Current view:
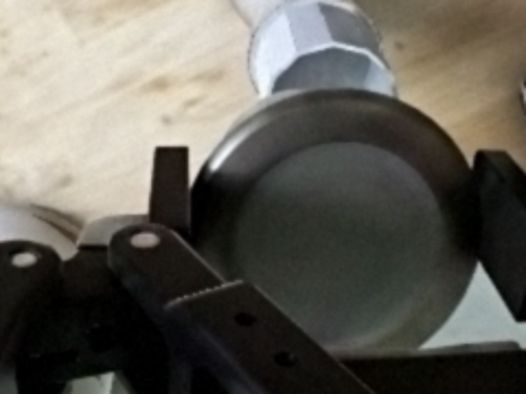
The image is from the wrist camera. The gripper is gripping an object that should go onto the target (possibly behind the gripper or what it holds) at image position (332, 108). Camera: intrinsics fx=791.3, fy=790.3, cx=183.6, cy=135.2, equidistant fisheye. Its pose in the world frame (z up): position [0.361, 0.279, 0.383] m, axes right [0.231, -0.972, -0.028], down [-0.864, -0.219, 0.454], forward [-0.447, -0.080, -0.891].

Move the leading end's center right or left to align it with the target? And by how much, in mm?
Right, 14 mm
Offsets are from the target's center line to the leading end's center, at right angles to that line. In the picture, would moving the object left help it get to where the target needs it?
No
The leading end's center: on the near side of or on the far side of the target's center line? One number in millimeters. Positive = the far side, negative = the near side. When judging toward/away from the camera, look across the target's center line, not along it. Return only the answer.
6
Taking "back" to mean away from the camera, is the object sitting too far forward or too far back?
too far back
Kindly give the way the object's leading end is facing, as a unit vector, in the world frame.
[-0.26, -0.05, -0.96]
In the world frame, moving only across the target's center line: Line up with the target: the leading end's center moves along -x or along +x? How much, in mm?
+x, 12 mm
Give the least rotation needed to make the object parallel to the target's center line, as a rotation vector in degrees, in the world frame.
[3, -15, 0]
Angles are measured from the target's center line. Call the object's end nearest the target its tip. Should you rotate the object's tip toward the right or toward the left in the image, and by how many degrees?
Toward the right, 5°
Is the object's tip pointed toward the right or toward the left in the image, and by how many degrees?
Toward the left, 5°
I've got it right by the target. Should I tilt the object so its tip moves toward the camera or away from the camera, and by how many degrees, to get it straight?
Tip toward the camera, 14°
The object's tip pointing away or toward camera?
away
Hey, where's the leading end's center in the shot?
(299, 172)
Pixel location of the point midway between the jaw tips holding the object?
(327, 177)
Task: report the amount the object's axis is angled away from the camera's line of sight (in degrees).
16°
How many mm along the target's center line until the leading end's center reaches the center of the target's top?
23 mm
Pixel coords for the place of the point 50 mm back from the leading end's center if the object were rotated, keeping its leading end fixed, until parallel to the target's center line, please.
(320, 281)
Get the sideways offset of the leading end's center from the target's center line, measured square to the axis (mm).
15 mm
